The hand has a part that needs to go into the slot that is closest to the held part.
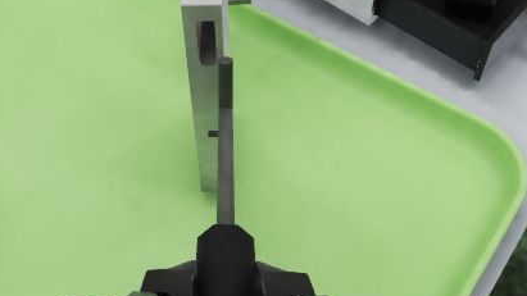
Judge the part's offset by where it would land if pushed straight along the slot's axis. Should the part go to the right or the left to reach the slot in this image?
The left

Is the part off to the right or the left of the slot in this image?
The right

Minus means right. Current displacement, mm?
-8.6 mm

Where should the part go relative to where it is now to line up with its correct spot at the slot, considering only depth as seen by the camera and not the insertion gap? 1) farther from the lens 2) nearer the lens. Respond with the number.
2

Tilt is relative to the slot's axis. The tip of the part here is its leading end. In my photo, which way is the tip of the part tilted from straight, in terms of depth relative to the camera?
Away from the camera

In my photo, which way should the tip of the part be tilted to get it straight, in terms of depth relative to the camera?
Toward the camera
